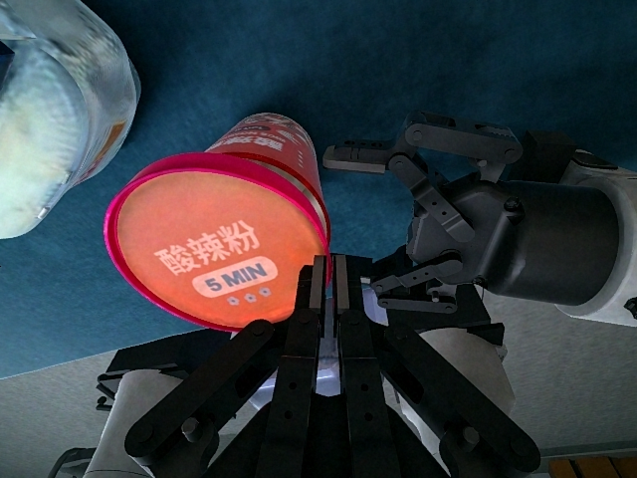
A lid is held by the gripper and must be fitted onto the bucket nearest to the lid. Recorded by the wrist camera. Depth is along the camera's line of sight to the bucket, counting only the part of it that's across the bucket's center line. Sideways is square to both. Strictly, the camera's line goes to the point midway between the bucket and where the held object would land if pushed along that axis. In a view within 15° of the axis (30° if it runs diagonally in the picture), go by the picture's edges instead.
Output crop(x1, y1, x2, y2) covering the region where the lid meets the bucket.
crop(60, 20, 380, 340)
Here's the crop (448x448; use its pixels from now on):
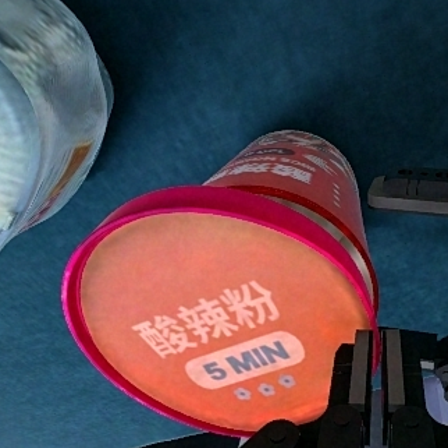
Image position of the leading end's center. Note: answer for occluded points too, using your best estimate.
(235, 325)
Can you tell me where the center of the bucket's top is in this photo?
(261, 301)
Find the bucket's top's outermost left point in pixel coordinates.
(136, 261)
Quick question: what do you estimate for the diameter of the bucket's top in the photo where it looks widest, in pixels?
243 px
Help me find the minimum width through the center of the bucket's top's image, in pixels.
186 px
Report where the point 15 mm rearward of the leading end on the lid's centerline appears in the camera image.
(225, 350)
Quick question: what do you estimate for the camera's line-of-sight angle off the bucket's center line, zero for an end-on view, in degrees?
41 deg
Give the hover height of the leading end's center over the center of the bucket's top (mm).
24.1 mm
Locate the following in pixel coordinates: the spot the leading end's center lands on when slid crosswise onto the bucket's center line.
(250, 337)
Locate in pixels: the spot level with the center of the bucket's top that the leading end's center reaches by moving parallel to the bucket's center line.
(248, 290)
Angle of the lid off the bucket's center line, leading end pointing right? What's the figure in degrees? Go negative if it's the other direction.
1
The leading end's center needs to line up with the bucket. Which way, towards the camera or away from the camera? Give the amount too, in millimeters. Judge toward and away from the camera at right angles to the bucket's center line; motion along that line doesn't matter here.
Away, 4.1 mm
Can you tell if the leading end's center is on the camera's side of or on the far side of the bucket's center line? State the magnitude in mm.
Camera's side, 4.1 mm
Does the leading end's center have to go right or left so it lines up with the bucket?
Right
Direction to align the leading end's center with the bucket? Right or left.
Right
